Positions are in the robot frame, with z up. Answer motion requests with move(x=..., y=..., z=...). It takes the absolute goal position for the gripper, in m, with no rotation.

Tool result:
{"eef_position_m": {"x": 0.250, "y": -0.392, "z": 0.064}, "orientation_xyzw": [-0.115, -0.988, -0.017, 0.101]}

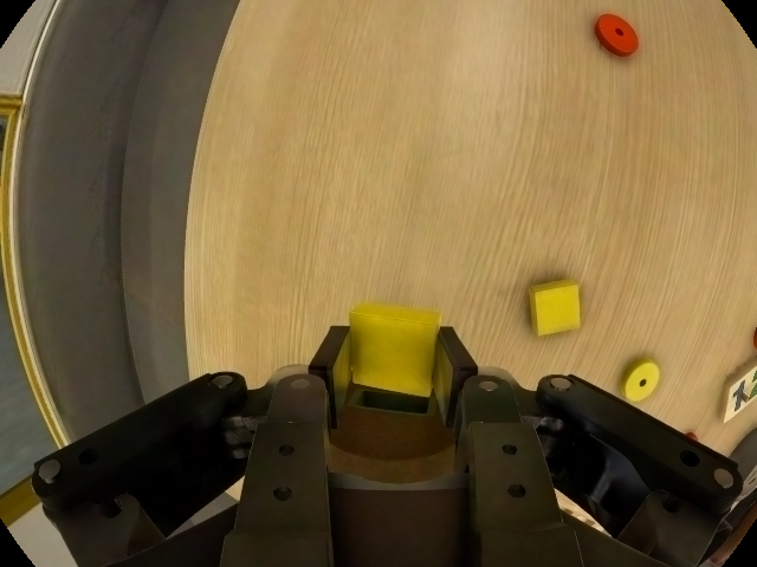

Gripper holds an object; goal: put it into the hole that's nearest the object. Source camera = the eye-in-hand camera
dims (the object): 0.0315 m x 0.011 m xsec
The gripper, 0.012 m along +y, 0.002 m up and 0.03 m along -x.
move(x=0.220, y=-0.380, z=0.066)
